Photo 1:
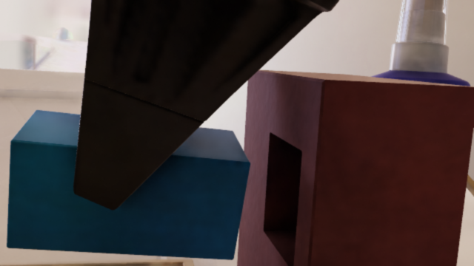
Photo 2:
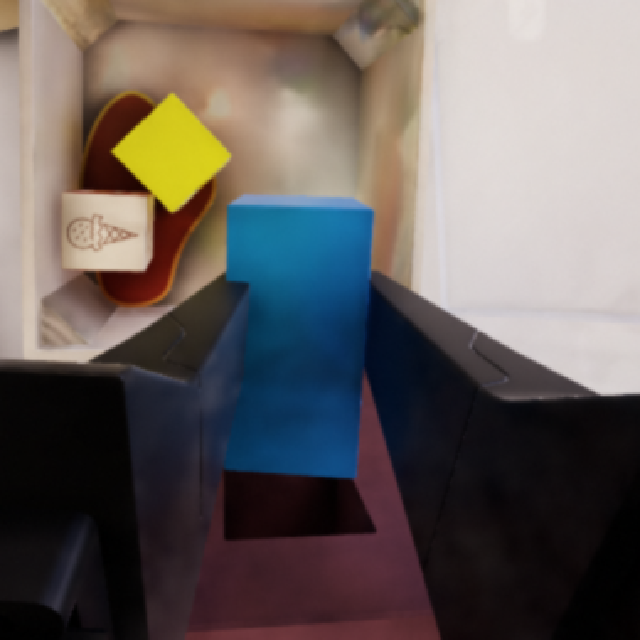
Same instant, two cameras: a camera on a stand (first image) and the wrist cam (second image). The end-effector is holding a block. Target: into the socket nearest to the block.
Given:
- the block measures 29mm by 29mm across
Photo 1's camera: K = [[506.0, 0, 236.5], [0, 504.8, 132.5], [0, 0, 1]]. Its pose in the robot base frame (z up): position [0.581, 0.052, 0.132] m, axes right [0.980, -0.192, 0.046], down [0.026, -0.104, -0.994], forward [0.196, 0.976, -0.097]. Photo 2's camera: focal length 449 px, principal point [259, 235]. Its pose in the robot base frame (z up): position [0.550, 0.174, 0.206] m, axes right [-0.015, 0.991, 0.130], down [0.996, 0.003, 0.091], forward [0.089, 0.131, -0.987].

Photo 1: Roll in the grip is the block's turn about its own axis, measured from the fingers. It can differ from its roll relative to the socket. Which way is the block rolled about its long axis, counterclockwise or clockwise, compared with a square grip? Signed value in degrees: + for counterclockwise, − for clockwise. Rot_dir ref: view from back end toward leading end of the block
-3

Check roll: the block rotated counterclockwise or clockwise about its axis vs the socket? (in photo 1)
Clockwise

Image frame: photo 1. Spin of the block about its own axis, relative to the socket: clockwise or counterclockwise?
Clockwise

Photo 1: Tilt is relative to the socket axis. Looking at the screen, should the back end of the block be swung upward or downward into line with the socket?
downward

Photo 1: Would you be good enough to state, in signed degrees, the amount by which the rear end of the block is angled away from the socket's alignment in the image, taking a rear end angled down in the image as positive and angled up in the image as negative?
-4°
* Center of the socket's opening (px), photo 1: [280, 195]
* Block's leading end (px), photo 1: [233, 191]
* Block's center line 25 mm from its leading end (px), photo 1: [148, 184]
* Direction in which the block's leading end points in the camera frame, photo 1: [0.97, 0.10, 0.20]
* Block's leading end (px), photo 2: [289, 435]
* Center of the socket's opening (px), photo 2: [290, 486]
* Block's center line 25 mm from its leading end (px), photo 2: [293, 340]
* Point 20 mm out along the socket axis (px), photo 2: [291, 411]
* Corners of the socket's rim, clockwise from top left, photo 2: [223, 451], [338, 447], [377, 533], [224, 540]
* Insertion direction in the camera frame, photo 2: [-0.01, 1.00, 0.09]
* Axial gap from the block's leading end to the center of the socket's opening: 1.5 cm
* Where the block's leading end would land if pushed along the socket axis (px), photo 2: [288, 490]
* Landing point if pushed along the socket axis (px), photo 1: [281, 191]

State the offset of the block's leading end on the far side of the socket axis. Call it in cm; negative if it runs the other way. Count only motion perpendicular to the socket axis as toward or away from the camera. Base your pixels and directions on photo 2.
-0.2

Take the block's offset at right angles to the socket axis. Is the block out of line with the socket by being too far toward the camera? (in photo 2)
Yes
